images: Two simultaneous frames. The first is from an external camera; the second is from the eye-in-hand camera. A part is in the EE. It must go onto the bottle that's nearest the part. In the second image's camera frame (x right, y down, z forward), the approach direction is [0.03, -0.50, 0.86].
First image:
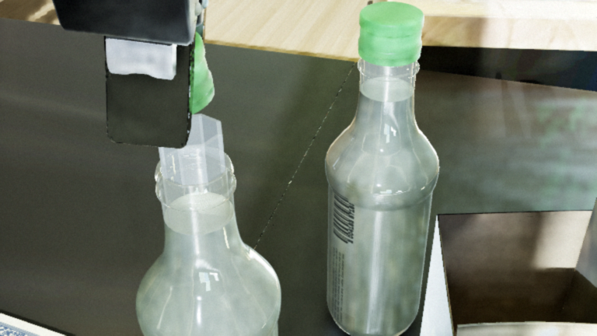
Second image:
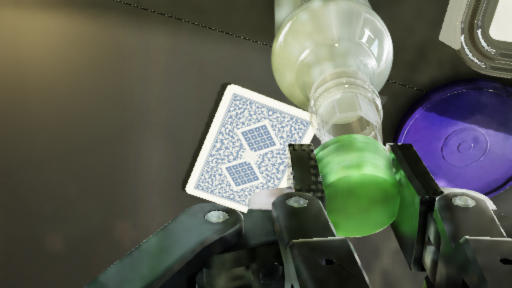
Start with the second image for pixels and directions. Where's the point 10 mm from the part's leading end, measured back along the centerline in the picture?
(353,189)

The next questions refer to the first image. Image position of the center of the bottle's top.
(189,130)

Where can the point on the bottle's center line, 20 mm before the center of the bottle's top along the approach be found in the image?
(182,69)

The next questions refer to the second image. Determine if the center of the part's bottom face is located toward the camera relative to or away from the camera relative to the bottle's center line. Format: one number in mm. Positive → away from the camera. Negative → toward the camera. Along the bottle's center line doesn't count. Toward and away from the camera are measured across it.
3.7

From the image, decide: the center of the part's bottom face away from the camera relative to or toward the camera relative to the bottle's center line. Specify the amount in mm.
3.7 mm away

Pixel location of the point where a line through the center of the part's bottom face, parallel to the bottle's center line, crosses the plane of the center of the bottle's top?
(345,150)

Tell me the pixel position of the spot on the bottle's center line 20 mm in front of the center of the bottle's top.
(360,174)

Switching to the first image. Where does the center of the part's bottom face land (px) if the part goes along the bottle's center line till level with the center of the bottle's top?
(176,127)

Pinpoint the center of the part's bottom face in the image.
(172,100)

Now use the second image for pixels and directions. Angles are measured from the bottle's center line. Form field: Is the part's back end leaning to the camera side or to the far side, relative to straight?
The back end leans 8° to the far side.

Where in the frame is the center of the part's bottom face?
(348,166)

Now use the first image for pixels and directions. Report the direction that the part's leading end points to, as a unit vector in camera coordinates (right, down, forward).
[0.15, 0.80, 0.58]

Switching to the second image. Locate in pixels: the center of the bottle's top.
(351,139)

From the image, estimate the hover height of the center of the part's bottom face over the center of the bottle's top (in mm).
9.4

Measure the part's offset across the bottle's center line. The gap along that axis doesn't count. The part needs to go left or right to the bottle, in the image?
Right

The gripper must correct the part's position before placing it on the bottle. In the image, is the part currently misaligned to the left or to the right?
To the left
